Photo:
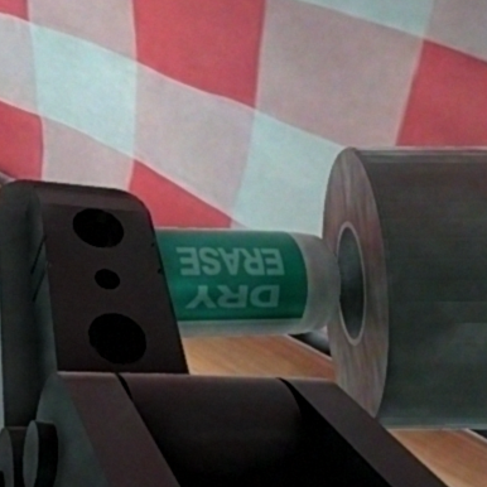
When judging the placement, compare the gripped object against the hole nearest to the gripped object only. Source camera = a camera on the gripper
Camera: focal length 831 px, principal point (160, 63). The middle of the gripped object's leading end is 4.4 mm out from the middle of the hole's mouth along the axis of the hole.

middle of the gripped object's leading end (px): (316, 281)
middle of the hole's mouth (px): (349, 282)
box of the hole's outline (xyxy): [337, 227, 364, 339]
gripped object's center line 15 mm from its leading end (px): (235, 281)
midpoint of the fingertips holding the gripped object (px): (53, 290)
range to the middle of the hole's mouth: 14.0 cm
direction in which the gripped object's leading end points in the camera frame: [0.92, 0.10, 0.39]
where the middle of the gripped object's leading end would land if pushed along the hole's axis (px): (343, 281)
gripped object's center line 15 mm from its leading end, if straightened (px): (225, 282)

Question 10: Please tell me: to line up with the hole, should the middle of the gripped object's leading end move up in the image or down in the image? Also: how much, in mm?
0.1 mm down

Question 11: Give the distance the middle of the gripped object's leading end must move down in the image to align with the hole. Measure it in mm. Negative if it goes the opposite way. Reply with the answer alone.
0.1

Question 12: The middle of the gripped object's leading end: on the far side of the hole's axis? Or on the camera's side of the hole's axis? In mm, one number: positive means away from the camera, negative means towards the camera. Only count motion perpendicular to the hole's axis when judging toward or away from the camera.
4.6

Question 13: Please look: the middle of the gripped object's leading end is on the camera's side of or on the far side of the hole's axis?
far side

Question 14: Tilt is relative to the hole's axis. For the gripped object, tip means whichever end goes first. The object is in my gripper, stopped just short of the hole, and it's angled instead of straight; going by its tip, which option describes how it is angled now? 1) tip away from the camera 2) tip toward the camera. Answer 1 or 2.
1

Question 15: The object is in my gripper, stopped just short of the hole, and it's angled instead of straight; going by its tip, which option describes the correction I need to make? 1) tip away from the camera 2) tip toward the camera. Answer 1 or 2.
2

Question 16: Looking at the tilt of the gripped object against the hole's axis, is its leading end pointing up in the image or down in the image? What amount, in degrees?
0 degrees
